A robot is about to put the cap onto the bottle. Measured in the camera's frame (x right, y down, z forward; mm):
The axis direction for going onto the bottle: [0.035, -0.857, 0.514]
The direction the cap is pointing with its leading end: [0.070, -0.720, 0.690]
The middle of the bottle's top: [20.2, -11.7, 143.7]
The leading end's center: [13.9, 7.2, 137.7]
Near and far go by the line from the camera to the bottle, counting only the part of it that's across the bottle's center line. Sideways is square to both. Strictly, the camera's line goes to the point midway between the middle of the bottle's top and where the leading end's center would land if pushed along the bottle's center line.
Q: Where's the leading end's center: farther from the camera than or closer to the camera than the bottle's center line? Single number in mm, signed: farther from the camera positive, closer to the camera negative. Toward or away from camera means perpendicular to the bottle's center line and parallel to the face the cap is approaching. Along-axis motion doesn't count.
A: 3.9
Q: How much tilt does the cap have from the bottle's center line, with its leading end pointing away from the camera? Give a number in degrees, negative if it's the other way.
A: 13
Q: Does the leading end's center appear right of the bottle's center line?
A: no
